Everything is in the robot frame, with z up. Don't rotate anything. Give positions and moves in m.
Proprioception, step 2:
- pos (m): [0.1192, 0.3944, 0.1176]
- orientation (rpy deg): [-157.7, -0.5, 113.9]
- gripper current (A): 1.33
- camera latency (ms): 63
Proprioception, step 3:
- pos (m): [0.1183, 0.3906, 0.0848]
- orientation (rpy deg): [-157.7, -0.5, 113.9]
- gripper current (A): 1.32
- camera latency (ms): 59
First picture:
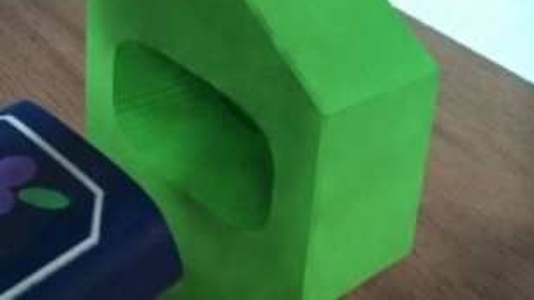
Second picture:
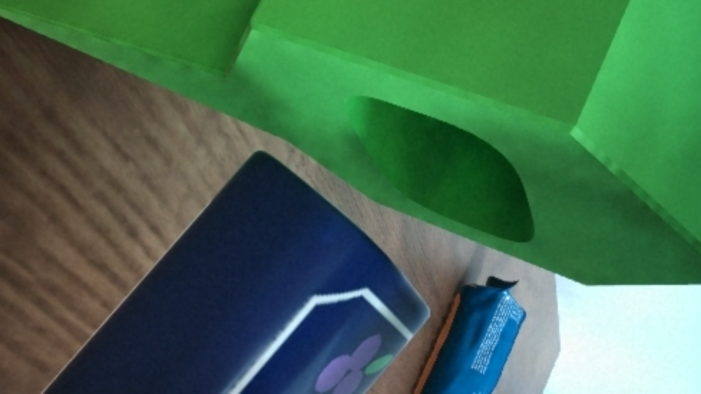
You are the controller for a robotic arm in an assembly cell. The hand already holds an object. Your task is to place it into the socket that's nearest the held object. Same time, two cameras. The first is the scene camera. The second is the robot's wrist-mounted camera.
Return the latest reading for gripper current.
1.32 A
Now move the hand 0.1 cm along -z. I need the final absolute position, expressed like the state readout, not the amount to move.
[0.1183, 0.3906, 0.0838]
